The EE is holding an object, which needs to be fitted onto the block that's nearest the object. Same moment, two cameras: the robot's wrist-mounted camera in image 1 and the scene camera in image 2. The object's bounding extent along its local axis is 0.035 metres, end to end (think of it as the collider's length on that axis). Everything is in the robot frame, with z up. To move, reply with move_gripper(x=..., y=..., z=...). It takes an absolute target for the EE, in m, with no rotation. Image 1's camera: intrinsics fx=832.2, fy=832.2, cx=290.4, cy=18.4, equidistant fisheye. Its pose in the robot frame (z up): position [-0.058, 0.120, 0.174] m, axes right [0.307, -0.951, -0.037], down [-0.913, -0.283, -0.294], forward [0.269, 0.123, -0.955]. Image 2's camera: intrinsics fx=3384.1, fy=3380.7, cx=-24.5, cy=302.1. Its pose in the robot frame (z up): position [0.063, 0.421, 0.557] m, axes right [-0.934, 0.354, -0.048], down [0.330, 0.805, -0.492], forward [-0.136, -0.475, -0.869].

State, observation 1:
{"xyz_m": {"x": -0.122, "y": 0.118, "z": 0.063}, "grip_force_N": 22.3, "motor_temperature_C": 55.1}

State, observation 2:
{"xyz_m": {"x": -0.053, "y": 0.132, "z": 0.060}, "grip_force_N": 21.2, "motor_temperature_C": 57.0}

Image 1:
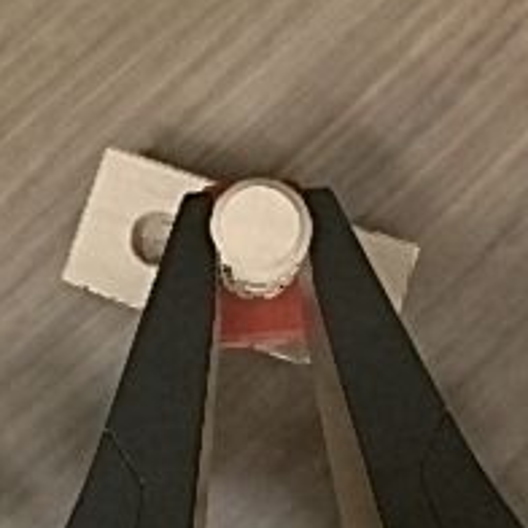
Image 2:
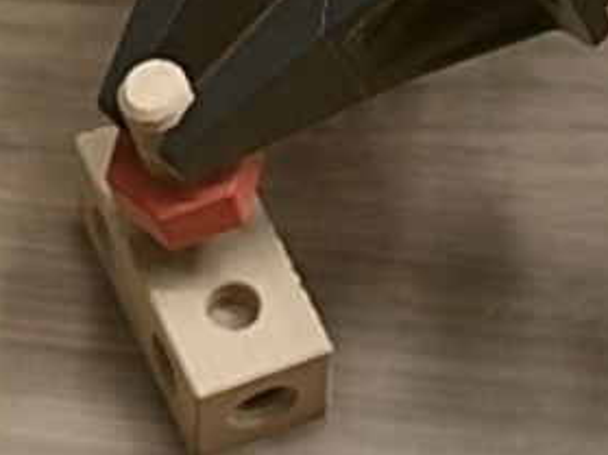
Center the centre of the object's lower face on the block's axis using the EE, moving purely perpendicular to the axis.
move_gripper(x=-0.053, y=0.136, z=0.060)
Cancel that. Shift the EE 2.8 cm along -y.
move_gripper(x=-0.053, y=0.104, z=0.060)
